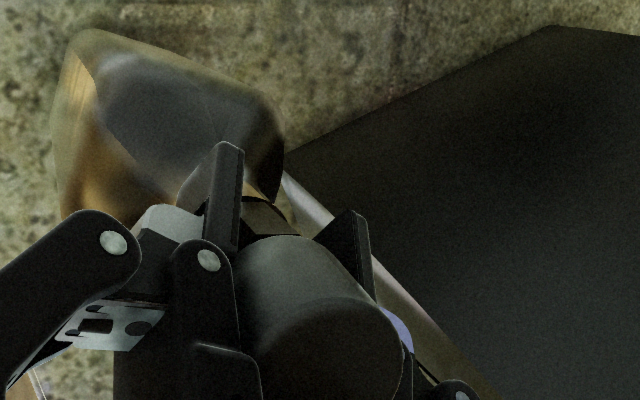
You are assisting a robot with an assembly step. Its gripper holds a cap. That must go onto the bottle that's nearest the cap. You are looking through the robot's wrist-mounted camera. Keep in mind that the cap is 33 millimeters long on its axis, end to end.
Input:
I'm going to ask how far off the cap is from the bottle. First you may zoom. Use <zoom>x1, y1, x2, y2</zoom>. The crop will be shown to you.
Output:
<zoom>160, 140, 420, 400</zoom>
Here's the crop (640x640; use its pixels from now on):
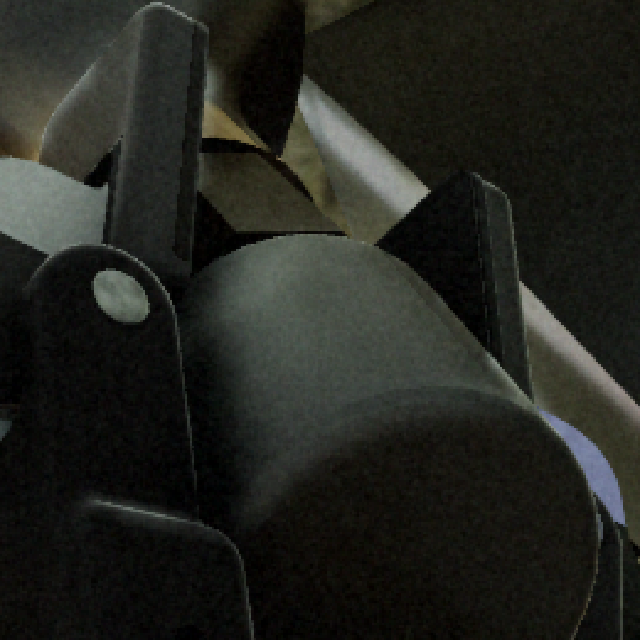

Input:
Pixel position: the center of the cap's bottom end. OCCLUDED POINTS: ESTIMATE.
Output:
(289, 390)

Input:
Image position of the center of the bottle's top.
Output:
(277, 357)

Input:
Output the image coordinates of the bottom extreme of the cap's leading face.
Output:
(290, 541)

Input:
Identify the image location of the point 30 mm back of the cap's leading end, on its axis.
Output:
(397, 572)

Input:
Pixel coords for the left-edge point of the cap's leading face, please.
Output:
(115, 414)

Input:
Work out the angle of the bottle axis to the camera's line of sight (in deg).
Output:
30°

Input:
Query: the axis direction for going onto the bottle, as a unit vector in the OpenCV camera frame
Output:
[-0.37, -0.27, 0.89]

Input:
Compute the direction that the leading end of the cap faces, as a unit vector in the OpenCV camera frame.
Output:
[-0.32, -0.31, 0.89]

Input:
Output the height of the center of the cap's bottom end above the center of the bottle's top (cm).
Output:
0.19 cm

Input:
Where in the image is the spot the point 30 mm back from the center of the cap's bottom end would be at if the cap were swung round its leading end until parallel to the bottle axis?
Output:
(419, 554)

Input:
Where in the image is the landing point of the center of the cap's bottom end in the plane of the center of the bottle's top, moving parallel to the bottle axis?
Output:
(282, 381)

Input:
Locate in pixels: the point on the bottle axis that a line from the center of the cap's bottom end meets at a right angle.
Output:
(284, 365)

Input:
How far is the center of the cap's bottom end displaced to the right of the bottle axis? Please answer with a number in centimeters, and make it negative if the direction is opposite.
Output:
0.04

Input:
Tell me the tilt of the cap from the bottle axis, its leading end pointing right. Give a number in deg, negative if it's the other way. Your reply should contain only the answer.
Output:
3

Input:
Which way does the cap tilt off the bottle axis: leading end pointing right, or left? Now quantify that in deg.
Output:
right, 3°

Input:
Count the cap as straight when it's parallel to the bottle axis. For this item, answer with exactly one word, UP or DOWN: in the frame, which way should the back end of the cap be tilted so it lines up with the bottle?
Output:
UP

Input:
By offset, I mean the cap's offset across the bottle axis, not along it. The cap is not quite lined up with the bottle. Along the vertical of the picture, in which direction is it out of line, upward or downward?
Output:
Downward

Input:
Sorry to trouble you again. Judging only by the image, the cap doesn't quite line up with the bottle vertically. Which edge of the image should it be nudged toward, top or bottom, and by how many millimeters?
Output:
Top, 2.5 mm
